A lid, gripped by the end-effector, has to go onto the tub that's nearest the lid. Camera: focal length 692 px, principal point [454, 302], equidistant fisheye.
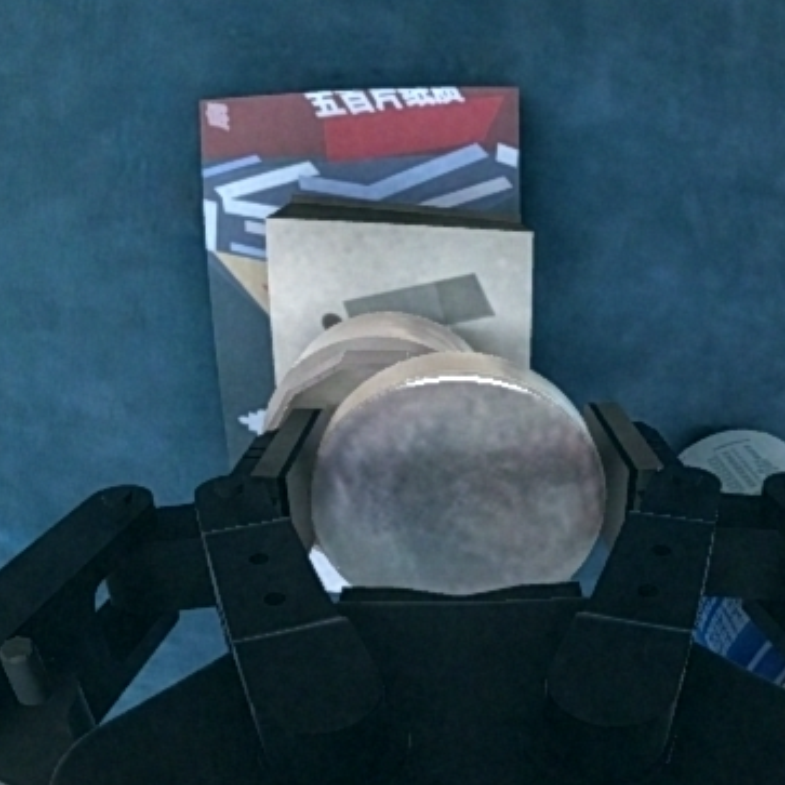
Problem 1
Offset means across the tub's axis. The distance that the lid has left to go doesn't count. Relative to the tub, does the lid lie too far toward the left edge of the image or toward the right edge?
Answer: It lies too far toward the right edge.
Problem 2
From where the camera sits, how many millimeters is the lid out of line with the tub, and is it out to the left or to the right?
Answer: 17.2 mm, to the right
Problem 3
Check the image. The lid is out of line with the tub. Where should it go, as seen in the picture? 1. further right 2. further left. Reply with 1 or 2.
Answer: 2
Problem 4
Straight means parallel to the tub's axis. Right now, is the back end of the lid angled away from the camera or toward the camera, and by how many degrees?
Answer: Away from the camera, 2.8 degrees
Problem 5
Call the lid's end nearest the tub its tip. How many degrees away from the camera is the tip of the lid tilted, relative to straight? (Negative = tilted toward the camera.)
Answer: -2.8°
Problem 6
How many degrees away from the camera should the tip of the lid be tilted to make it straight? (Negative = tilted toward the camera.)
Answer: 2.8°
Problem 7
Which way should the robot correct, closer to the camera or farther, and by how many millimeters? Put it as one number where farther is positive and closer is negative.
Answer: +3.0 mm
